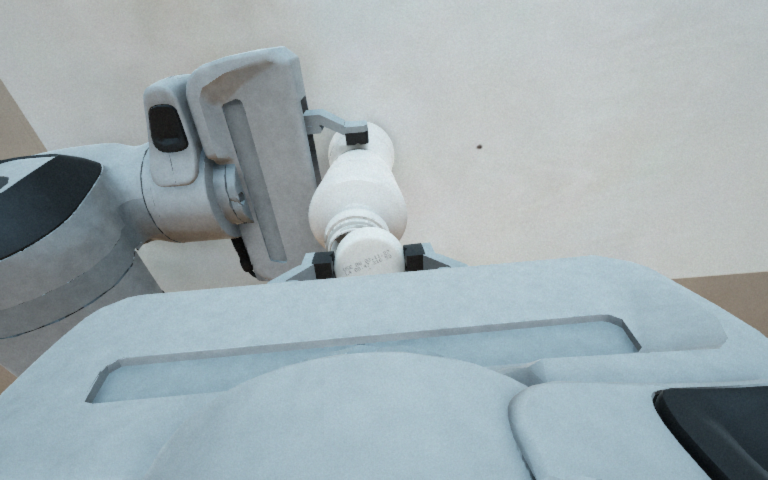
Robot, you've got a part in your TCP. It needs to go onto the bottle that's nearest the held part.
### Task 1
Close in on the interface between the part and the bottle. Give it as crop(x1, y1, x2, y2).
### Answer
crop(300, 160, 460, 320)
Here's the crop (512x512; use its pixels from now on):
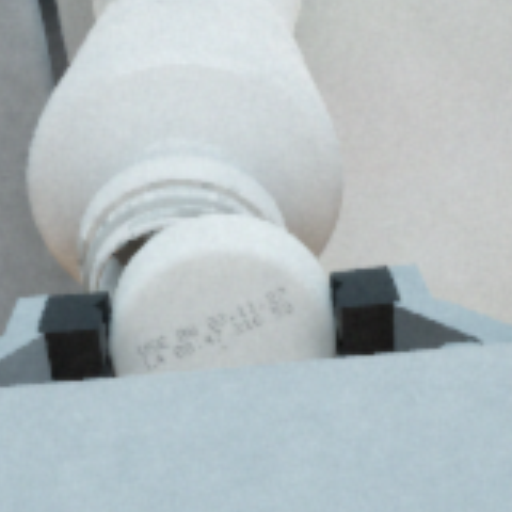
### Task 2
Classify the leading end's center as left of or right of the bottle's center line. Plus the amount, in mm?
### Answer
right, 7.6 mm
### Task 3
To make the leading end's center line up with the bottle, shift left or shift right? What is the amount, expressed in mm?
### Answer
left, 7.6 mm
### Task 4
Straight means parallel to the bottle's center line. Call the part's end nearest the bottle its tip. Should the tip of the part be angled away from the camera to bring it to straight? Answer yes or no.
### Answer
no
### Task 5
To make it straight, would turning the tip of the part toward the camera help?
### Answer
Yes
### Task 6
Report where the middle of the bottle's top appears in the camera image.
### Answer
[181, 300]
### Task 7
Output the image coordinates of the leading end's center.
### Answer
[223, 316]
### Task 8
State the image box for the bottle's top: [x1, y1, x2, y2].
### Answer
[88, 222, 273, 371]
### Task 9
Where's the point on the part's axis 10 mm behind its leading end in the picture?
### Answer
[224, 342]
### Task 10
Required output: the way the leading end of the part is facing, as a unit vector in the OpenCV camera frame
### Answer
[-0.05, -0.37, 0.93]
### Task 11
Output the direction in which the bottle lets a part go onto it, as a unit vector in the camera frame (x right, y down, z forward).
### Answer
[-0.04, -0.55, 0.83]
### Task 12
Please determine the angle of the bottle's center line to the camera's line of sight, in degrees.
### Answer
36°
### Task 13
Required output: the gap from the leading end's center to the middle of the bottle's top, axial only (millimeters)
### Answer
6.0 mm
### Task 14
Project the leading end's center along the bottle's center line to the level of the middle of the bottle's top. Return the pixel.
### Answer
[223, 296]
